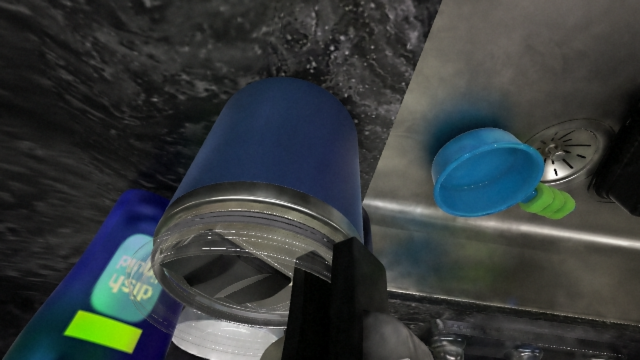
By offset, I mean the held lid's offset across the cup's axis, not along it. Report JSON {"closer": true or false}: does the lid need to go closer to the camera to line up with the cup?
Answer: {"closer": false}
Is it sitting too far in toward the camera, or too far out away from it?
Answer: Too far in toward the camera
